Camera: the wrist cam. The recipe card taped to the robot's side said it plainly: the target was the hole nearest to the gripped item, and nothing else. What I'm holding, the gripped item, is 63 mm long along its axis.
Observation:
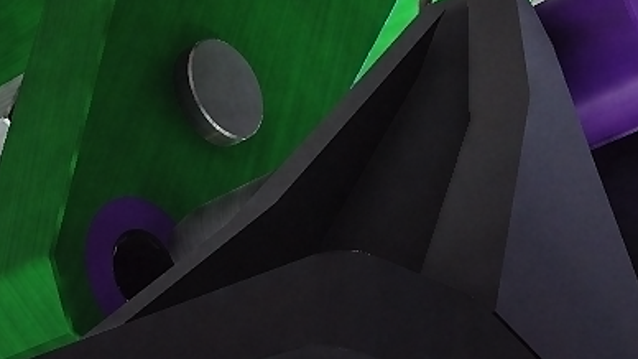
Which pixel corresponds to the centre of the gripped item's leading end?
(184, 251)
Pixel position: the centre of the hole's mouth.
(144, 272)
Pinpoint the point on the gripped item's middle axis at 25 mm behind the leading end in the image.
(349, 176)
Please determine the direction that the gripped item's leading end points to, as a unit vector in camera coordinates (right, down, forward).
[-0.75, 0.40, 0.54]
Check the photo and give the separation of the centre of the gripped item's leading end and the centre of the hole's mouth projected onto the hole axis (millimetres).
3
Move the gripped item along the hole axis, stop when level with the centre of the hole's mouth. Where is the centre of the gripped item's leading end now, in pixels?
(168, 258)
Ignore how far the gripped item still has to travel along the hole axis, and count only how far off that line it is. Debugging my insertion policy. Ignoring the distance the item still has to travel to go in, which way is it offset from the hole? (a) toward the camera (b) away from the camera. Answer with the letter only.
b
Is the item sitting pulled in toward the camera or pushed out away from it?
Pushed out away from the camera, 5 mm.
